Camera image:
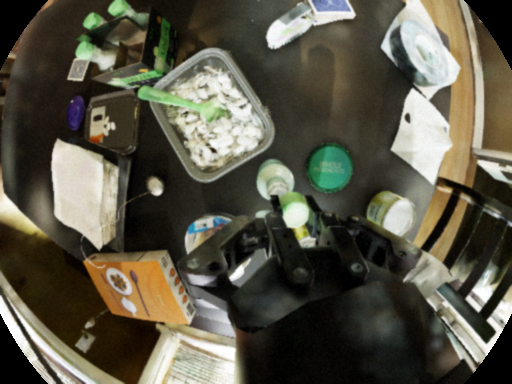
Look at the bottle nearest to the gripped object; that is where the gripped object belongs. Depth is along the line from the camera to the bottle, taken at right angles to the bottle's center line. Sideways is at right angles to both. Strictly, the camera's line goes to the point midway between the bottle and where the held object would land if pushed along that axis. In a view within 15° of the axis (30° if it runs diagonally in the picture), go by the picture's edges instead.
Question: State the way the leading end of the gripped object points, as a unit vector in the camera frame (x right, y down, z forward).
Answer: [-0.01, -0.41, 0.91]
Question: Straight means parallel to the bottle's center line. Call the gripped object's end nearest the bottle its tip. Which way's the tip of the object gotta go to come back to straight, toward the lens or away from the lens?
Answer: Away
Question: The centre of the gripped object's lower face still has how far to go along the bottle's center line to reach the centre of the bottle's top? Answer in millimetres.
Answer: Can't tell exactly from this far: about 5 to 24 mm. A closer look would settle it.
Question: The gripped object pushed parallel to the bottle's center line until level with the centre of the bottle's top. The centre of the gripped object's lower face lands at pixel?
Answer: (288, 200)
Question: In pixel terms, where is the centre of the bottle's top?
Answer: (279, 196)
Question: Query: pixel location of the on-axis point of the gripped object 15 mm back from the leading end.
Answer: (294, 213)
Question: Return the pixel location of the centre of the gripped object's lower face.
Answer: (291, 204)
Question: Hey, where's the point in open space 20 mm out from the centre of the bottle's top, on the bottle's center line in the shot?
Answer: (281, 203)
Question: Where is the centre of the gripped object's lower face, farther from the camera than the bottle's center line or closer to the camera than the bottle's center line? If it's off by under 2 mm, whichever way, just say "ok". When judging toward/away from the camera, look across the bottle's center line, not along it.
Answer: farther
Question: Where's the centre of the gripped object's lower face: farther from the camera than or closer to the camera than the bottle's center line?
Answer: farther
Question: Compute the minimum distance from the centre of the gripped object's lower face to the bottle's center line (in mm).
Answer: 9.3 mm
